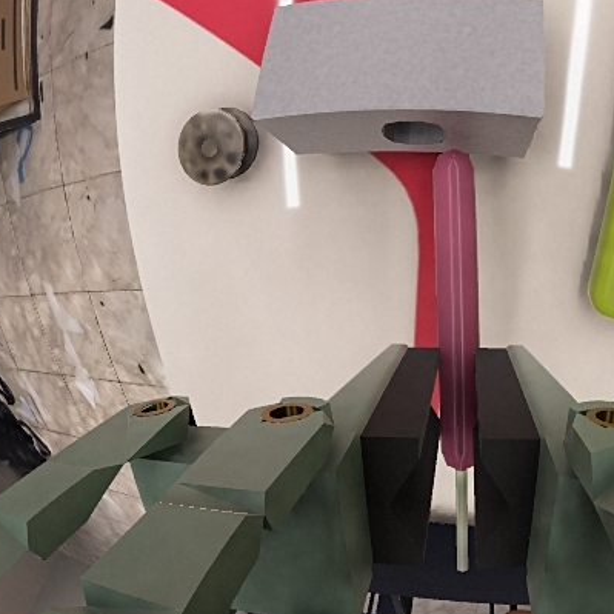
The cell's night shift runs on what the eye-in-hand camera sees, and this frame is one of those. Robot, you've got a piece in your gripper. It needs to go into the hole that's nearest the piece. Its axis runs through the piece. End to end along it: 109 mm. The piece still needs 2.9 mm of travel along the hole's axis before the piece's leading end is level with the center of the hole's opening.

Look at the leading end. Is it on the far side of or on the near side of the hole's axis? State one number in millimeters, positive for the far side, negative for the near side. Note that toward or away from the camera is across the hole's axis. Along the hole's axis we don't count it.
3
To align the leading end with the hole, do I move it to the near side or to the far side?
near side
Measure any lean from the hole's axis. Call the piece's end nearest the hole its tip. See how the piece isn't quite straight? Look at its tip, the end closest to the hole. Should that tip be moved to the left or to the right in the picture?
Right
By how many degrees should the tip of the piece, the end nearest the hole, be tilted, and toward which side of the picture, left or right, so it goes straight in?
5° to the right
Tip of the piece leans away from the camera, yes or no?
Yes
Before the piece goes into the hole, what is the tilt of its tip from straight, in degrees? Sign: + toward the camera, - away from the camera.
-2°
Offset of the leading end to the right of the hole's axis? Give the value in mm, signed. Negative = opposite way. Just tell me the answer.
10
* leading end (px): (453, 150)
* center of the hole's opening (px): (414, 133)
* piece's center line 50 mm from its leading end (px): (459, 352)
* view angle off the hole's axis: 68 degrees
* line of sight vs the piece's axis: 68 degrees
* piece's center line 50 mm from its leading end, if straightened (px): (439, 352)
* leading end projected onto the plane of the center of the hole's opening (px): (453, 140)
